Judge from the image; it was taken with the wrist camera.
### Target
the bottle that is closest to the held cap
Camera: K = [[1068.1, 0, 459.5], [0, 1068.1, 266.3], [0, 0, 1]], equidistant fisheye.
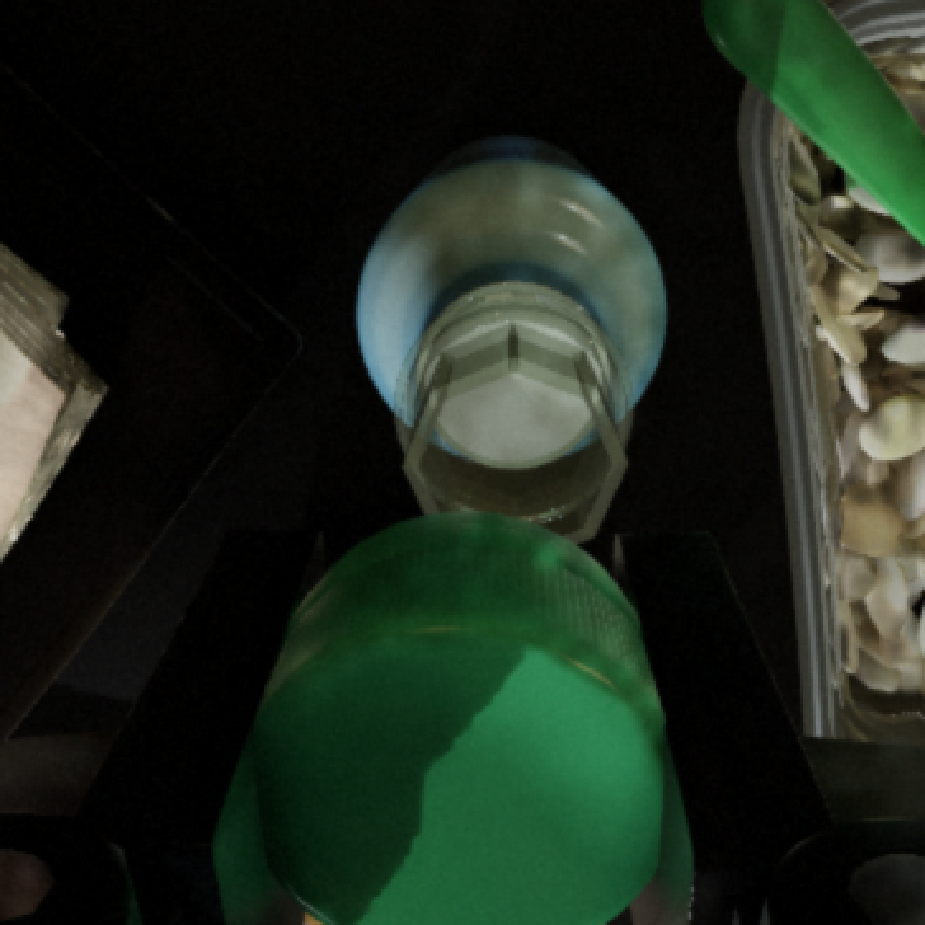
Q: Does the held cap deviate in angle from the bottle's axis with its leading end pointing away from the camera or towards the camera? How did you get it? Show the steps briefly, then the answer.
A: If it were straight, the held cap would be seen about 31° from end-on
It's seen about 26° from end-on
Its back end leans 31 - 26 = 5° towards the camera, so its leading end points away from the camera
Final answer: away
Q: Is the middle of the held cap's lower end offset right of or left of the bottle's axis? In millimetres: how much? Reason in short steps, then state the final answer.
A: Leading end at [467, 674], bottle at [515, 466]
Gap along the axis ≈ 26.7 mm
Pushed straight on, it lands at [477, 528]
Its miss has a component of 35.8 px left
Scale that way ≈ 10.75 px/mm
Offset = 35.8 / 10.75 = 3.3 mm
Final answer: 3.3 mm left
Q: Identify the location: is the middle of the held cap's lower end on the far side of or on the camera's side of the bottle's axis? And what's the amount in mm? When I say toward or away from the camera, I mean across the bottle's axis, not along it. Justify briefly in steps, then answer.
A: Leading end at [467, 674], bottle at [515, 466]
Gap along the axis ≈ 26.7 mm
Pushed straight on, it lands at [477, 528]
Its miss has a component of 63.2 px away from the camera
Scale that way ≈ 9.91 px/mm
Offset = 63.2 / 9.91 = 6.4 mm
Final answer: 6.4 mm to the far side
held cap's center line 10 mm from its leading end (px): [463, 744]
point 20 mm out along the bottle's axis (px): [517, 557]
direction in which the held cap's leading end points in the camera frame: [0.03, -0.08, 1.00]
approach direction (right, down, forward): [0.04, -0.16, 0.99]
